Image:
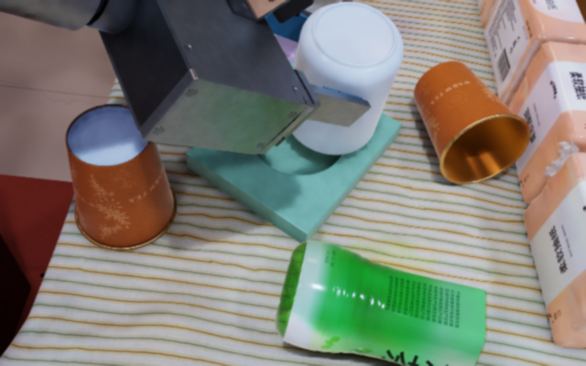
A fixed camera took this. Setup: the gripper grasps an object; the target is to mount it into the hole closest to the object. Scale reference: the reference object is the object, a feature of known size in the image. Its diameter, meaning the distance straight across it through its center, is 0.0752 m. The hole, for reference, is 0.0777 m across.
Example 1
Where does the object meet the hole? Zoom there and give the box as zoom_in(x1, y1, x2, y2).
zoom_in(210, 0, 450, 240)
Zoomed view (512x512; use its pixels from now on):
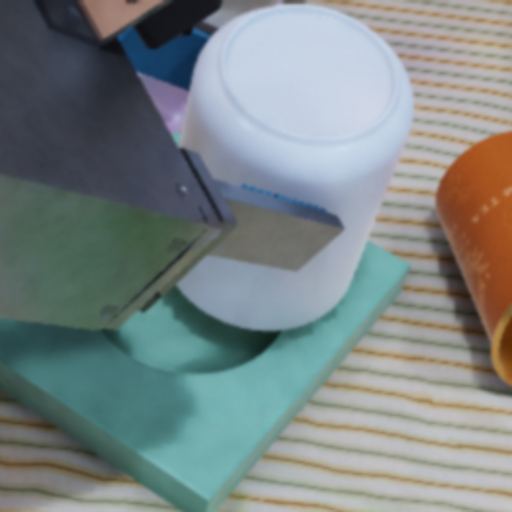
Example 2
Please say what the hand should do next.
Swing the object's tail end 2.3° to the left and 6.8° away from the viewer, pivoting on its bottom. Move the object 23.5 mm to the left and 19.3 mm toward the viewer. Then guide it straight in.
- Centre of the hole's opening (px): x=187, y=293
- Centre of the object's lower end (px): x=258, y=249
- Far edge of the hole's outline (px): x=202, y=221
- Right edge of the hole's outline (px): x=287, y=311
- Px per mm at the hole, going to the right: 2.6
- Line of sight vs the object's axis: 37.2°
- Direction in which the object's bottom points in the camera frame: [-0.11, 0.49, 0.87]
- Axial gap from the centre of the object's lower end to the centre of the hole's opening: 10.8 mm
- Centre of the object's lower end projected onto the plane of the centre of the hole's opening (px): x=254, y=267
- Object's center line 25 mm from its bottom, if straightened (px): x=268, y=202
